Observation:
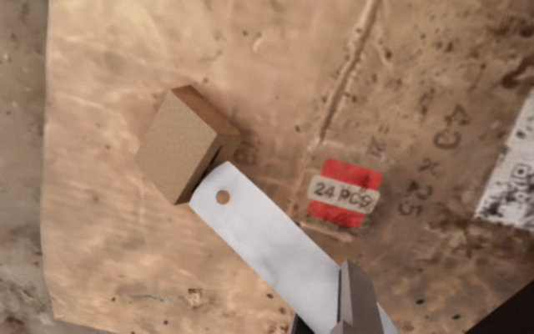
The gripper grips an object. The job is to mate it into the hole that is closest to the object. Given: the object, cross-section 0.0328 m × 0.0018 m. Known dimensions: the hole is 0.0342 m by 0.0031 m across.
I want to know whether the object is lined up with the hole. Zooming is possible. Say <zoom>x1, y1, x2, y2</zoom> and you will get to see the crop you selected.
<zoom>140, 44, 430, 334</zoom>
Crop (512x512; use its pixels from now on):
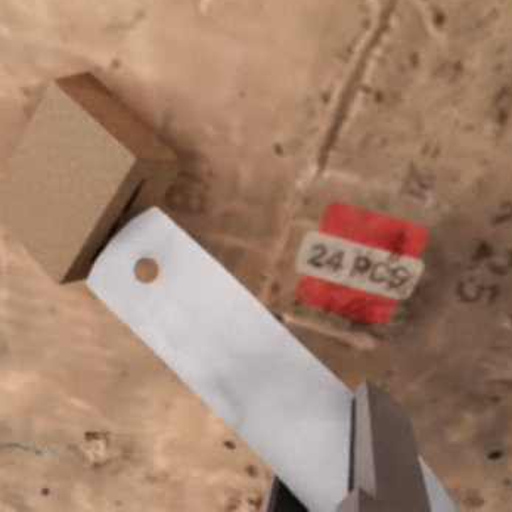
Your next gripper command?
Tilt the object's rear end 5 deg toward the camera, pivoting on its leading end. Roll it 21 deg counterclockwise, as seen from its rear end. Move the object 3.9 mm right. Then slide it straight in.
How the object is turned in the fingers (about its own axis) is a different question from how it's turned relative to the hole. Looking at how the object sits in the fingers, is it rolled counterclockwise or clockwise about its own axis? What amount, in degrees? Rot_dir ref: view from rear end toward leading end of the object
Clockwise, 22 deg
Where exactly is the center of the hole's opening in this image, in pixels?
(118, 221)
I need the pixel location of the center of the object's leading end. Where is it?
(115, 237)
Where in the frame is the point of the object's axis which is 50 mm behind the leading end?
(230, 350)
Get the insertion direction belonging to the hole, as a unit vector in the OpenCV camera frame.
[-0.70, -0.63, 0.33]
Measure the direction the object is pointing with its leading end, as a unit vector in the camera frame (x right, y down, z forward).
[-0.72, -0.65, 0.24]
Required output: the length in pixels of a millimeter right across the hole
3.2
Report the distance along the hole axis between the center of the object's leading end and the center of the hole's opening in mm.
3.2 mm
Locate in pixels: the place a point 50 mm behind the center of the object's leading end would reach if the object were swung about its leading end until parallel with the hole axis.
(227, 351)
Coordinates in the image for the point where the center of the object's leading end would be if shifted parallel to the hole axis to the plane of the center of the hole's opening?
(109, 230)
